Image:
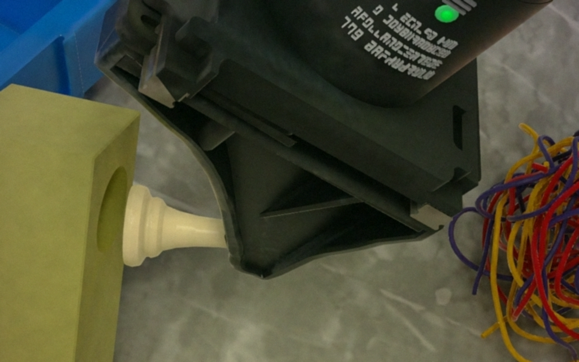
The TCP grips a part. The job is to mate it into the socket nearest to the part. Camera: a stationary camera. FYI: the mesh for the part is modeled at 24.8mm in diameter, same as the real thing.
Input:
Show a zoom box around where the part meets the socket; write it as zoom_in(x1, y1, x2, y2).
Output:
zoom_in(50, 120, 240, 310)
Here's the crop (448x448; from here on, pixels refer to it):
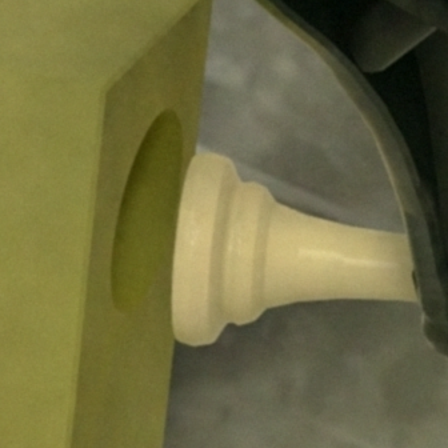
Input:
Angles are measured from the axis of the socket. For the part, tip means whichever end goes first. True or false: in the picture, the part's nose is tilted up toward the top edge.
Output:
False
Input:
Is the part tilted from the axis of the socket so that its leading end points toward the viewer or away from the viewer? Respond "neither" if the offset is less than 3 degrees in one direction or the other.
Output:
Toward
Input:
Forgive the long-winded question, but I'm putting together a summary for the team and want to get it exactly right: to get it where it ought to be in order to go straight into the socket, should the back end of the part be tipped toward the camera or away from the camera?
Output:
Toward
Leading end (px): (185, 247)
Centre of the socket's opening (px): (147, 212)
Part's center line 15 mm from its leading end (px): (302, 258)
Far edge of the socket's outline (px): (173, 218)
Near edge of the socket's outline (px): (120, 205)
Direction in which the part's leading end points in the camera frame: [-1.00, -0.09, 0.00]
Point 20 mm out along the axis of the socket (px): (296, 245)
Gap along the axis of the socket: 6.3 mm
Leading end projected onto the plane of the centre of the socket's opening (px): (138, 236)
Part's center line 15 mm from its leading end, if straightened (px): (297, 273)
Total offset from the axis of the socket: 3.6 mm
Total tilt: 10 degrees
